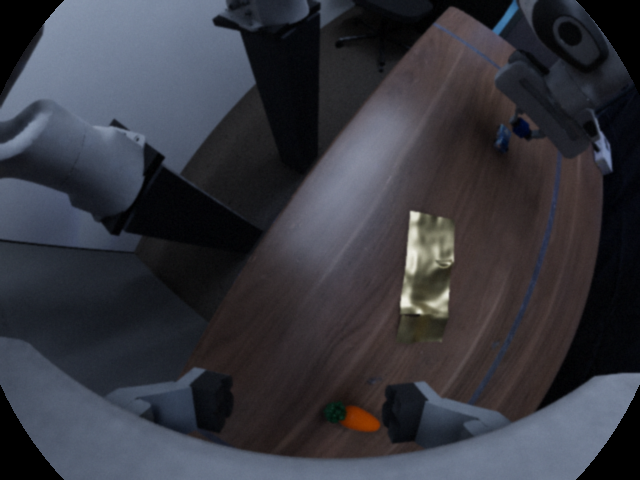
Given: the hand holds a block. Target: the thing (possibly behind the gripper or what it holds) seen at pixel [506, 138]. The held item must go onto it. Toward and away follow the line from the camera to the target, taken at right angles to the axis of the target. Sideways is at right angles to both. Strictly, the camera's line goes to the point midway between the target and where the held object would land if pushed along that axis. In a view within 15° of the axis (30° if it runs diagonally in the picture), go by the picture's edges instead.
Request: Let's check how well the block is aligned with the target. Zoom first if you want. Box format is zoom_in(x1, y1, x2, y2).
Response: zoom_in(460, 90, 560, 190)
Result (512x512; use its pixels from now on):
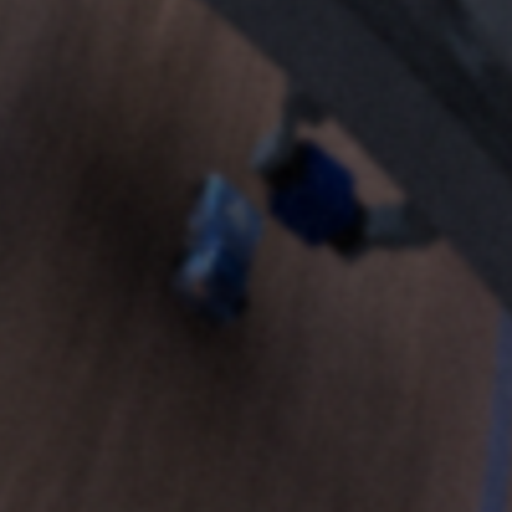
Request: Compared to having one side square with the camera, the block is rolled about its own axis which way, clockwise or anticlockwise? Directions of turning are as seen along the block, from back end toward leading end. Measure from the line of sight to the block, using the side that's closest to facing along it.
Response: Anticlockwise
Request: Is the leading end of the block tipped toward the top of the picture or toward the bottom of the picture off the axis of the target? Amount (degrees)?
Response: 0°
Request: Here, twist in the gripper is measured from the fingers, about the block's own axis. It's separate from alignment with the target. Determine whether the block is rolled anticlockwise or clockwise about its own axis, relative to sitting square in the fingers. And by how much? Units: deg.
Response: Unclear from this view: somewhere between 4° clockwise and 31° anticlockwise. A closer look or another angle would help.
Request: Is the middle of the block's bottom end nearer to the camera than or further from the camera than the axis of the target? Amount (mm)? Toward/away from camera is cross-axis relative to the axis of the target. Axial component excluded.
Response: Unclear from this view: probably between 3.0 mm nearer and 13.0 mm further. I'd look again from closer, or from another side.
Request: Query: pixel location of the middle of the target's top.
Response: (236, 249)
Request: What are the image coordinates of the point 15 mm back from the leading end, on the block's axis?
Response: (316, 191)
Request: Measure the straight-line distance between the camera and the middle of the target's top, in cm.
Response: 54.0 cm
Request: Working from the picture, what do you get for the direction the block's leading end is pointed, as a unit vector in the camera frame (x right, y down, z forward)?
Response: [0.00, 0.08, 1.00]
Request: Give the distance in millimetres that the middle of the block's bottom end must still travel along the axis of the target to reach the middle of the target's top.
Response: Hard to tell at this size: about 20 to 75 mm. A closer look would settle it.
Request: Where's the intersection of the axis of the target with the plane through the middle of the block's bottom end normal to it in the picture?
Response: (286, 213)
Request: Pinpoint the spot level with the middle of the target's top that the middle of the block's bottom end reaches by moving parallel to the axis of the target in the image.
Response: (241, 243)
